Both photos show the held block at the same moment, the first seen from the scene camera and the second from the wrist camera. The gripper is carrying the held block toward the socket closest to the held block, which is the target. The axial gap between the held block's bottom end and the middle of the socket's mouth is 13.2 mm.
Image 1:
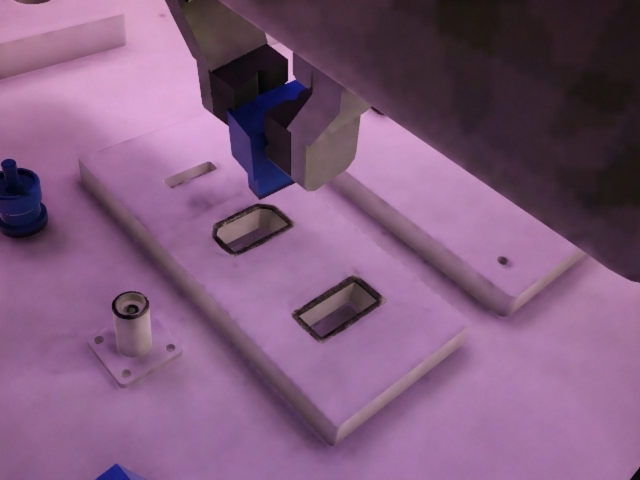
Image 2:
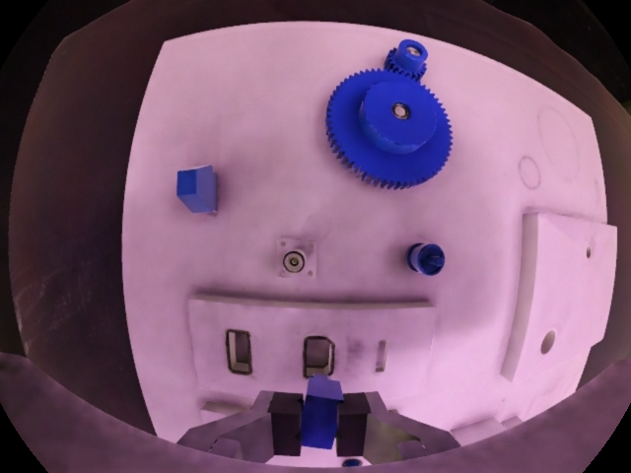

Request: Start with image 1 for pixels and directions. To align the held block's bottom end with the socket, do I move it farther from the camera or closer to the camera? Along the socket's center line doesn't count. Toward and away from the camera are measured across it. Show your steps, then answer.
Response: Image 1: leading end at (277, 179), socket at (251, 226)
Image 2: leading end at (319, 391), socket at (318, 359)
Let g be the gap along the axis, d the offset away from image 1's camera, and s the offset to the right in image 1
s ≈ 6.1 mm
In image 1 it looks 13.7 mm out along the axis: 0.73 g + 0.69 d - 0.02 s = 13.7
In image 2 it looks -0.2 mm across the axis (right is positive): 0.69 d - 0.73 s = -0.2
Solving: g = 13.1 mm, d = 6.2 mm
Answer: Closer

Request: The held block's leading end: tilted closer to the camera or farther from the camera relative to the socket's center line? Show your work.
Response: Leading end at (277, 179)
10 mm back along its center line: (276, 153)
If it were straight, that would be at (280, 150)
The difference has a component of 3.3 px closer to the camera
At about 2.25 px/mm, that's 3.3 / 2.25 = 1.5 mm
Its tail end leans asin(1.5 / 10) = 9° that way, so its leading end points farther from the camera
Answer: Farther

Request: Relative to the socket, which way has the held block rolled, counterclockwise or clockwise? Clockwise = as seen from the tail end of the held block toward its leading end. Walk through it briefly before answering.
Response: Across its leading end, its midline runs from (252, 191) to (302, 167)
Matched to the socket, that would run from (254, 193) to (299, 165)
So it's rolled about 7° clockwise
Answer: Clockwise

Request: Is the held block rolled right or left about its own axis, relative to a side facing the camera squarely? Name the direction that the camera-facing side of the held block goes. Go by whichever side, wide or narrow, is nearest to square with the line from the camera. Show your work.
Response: Across its leading end, its midline runs from (252, 191) to (302, 167)
Square to the camera, that would run from (248, 180) to (306, 178)
So it's rolled about 30° right
Answer: Right

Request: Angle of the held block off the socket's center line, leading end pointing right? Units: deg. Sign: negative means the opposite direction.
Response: +6
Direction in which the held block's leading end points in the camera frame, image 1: [-0.02, 0.61, 0.79]
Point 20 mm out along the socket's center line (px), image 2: (319, 383)
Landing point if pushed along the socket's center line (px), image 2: (318, 374)
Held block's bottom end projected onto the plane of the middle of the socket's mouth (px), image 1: (273, 214)

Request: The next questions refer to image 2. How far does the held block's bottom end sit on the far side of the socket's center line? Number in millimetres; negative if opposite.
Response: +8.7

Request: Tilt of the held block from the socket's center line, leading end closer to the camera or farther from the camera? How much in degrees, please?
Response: Farther, 10 degrees

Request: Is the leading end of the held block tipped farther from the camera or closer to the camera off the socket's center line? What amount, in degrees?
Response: Farther, 10 degrees
